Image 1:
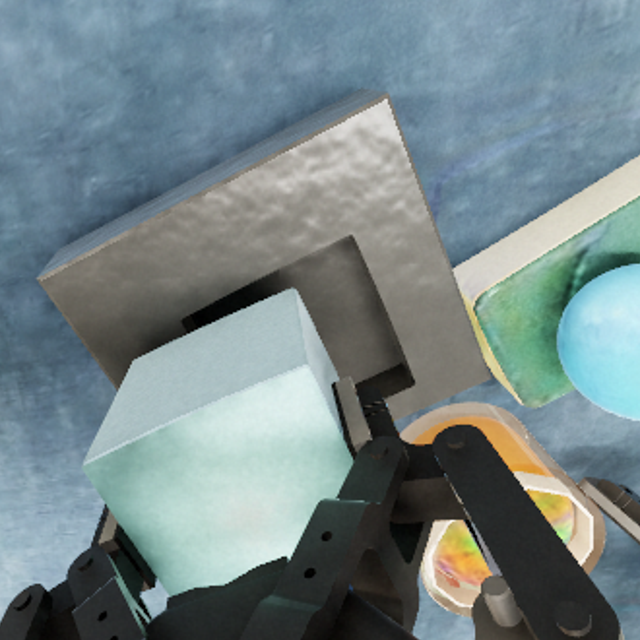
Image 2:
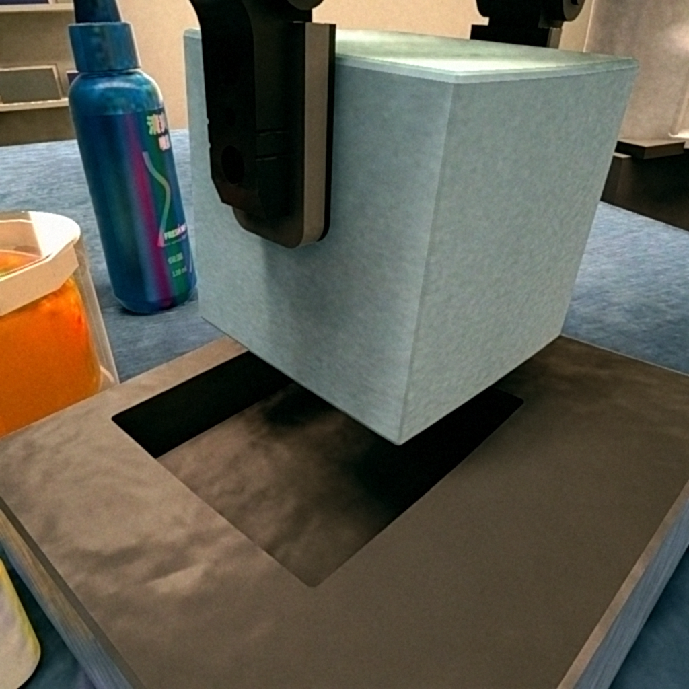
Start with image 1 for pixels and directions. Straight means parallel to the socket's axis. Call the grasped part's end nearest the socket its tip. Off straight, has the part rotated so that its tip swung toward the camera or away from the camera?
Away from the camera

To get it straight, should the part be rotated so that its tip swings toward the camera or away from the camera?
Toward the camera

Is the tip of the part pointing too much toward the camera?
No

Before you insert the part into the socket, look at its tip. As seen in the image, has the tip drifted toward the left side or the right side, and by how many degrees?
The right side, 4 degrees

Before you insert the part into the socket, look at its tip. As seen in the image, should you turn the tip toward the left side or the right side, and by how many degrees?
The left side, 4 degrees

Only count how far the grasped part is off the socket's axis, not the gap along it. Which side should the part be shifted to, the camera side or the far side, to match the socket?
The camera side, 6.9 mm.

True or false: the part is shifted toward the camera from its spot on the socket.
False

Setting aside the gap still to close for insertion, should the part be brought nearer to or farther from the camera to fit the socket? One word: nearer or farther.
nearer

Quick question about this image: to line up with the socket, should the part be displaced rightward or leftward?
It should be displaced rightward.
